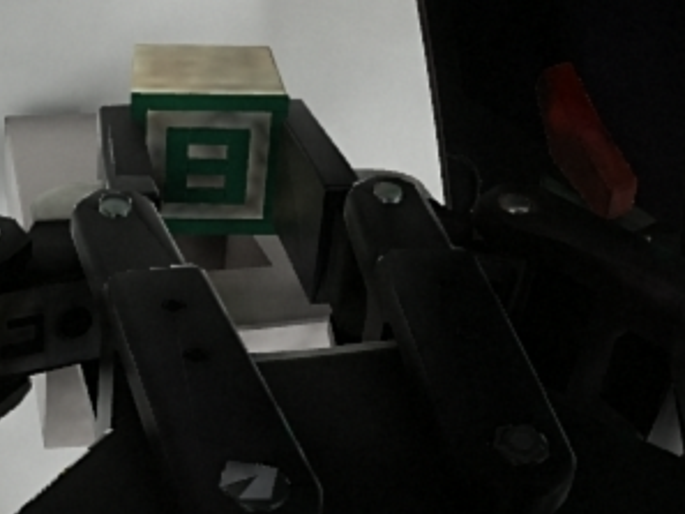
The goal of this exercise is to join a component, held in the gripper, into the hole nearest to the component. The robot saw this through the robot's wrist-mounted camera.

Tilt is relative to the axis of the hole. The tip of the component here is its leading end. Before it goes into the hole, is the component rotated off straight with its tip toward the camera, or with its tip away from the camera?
It's rotated with its tip away from the camera.
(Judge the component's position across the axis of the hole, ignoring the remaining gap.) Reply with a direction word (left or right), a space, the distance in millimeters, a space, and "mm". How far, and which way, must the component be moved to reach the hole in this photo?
left 2.9 mm
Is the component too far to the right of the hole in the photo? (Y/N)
Y
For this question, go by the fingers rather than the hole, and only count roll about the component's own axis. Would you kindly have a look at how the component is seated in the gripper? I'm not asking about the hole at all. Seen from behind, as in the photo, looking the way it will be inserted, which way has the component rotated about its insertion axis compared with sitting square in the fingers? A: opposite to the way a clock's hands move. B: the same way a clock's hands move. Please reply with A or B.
B
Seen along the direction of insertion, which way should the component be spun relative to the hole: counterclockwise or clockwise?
It should be spun counterclockwise.
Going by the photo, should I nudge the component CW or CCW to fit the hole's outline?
Nudge it 12° CCW.
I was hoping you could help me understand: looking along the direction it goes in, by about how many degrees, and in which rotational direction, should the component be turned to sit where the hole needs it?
12° counterclockwise
